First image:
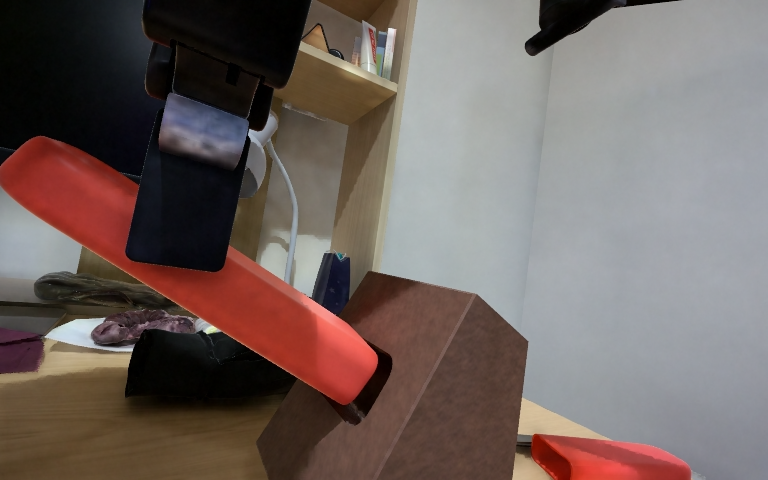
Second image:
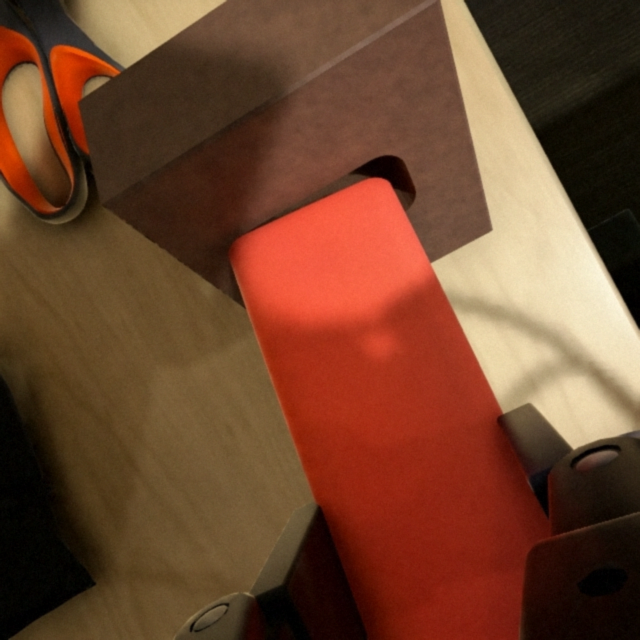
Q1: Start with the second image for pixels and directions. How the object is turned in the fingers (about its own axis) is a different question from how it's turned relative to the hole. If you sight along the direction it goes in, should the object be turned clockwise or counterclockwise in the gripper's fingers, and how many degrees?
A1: Counterclockwise, 6 degrees
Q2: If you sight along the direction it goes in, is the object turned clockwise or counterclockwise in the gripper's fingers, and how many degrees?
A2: Clockwise, 6 degrees
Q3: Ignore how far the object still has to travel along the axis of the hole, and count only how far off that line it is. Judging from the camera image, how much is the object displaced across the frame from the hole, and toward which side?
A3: 3.1 mm toward the left
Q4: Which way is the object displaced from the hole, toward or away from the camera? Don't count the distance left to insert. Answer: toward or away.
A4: toward
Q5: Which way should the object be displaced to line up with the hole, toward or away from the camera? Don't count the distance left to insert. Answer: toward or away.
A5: away
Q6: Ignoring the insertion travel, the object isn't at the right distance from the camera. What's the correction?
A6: Move it farther from the camera.
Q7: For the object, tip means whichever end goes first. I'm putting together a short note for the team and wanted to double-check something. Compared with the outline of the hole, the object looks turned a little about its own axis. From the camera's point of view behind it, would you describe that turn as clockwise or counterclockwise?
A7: Clockwise
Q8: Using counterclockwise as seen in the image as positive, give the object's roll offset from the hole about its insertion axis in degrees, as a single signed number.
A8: -8
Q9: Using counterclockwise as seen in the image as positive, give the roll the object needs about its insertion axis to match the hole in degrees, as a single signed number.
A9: 8
